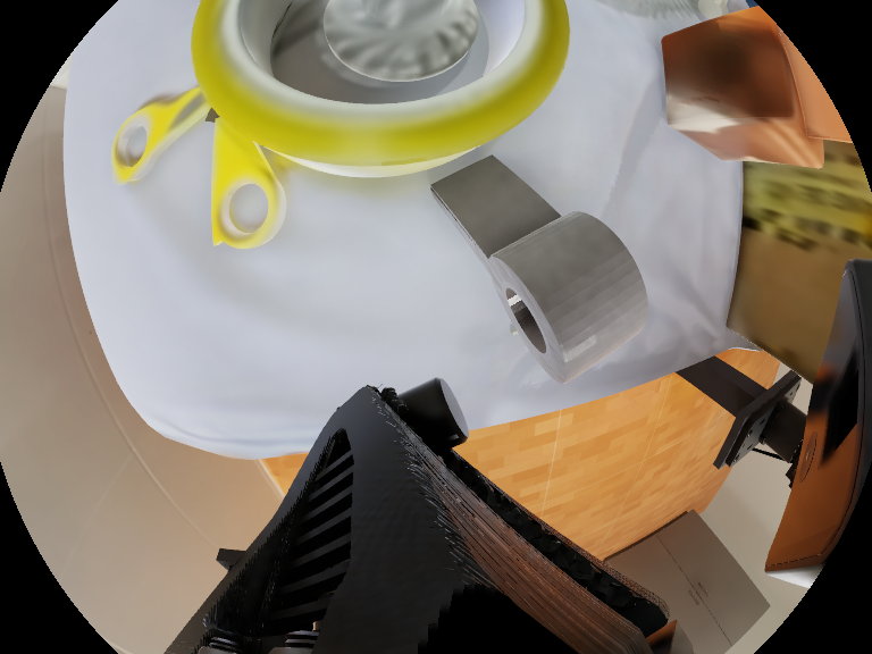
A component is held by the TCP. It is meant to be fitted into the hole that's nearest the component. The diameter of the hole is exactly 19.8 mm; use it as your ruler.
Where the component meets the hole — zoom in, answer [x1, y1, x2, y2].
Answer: [380, 240, 670, 530]
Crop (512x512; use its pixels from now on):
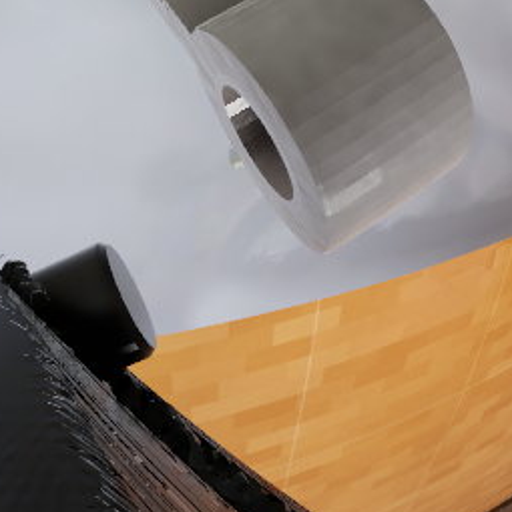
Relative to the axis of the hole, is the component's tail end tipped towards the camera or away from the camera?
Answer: away
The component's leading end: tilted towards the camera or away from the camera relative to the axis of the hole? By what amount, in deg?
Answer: 3° towards
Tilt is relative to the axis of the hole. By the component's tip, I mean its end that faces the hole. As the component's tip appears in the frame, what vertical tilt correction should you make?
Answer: Tip tilted up
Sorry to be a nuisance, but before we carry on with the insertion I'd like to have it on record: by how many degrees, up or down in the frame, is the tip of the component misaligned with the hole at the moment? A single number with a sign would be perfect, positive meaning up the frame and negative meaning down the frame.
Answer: -4°
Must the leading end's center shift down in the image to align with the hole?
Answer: no
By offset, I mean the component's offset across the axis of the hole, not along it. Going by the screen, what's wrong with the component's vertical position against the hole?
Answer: It's low
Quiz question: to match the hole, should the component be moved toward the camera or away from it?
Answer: Away from it
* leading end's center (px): (132, 295)
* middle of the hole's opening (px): (256, 143)
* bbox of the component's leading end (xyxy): [103, 238, 159, 354]
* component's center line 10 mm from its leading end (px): (69, 323)
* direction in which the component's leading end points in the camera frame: [0.89, -0.44, -0.10]
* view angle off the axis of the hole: 78°
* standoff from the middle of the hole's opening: 26.8 mm
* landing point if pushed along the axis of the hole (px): (296, 199)
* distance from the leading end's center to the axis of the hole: 10.8 mm
